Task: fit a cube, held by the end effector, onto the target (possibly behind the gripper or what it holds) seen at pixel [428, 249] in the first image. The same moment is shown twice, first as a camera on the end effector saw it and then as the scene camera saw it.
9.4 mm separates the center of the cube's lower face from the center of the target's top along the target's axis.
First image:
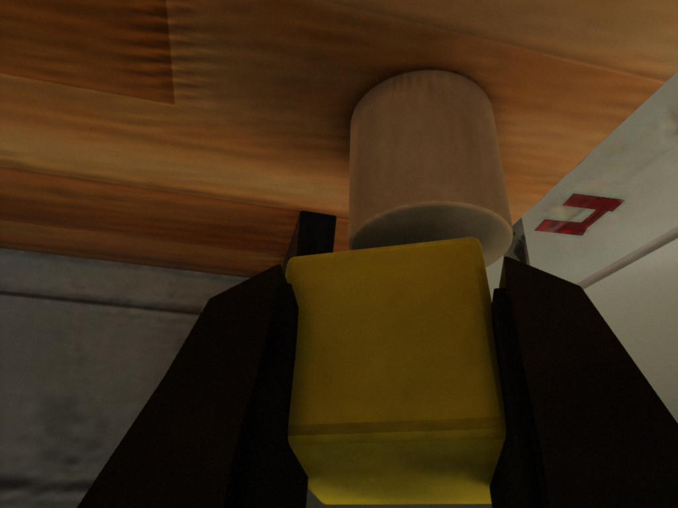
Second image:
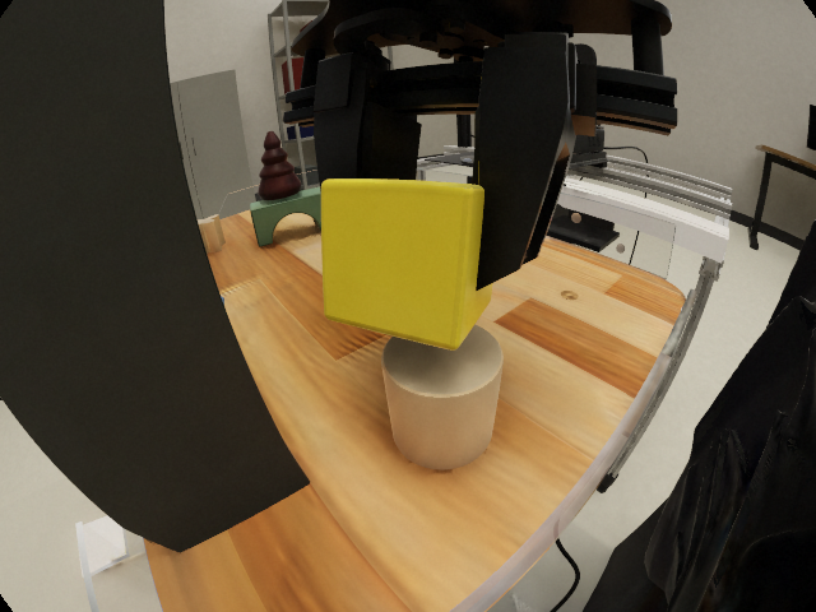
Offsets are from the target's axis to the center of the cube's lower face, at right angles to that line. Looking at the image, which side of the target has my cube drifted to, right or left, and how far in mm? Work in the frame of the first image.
Left, 6.6 mm
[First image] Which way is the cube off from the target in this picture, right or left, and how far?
Left, 6.6 mm
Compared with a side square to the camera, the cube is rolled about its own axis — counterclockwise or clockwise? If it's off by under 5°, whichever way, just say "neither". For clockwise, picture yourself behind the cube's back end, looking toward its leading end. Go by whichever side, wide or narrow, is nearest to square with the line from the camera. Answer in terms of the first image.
Counterclockwise
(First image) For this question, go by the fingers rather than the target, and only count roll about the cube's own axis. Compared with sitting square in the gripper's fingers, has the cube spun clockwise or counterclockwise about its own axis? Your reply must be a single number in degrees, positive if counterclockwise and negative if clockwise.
5.4
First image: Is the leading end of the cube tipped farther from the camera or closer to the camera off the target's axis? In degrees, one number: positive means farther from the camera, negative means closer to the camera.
12.4
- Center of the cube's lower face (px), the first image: (393, 300)
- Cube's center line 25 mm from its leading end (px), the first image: (397, 448)
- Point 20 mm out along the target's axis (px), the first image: (436, 359)
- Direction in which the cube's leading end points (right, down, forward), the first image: [0.05, -0.76, 0.65]
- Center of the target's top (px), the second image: (442, 351)
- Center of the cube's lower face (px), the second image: (414, 311)
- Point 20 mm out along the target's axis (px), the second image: (440, 274)
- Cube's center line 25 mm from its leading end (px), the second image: (420, 198)
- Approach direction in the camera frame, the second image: [0.07, 0.85, 0.52]
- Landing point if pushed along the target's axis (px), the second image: (416, 344)
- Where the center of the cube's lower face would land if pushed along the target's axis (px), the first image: (391, 251)
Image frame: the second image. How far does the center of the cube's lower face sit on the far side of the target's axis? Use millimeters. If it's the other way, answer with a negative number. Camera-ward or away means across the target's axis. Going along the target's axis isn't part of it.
3.0
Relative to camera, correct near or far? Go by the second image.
Near
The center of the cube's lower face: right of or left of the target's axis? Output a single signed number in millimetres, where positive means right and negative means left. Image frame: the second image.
-5.9
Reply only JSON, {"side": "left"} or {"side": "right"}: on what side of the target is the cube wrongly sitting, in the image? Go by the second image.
{"side": "left"}
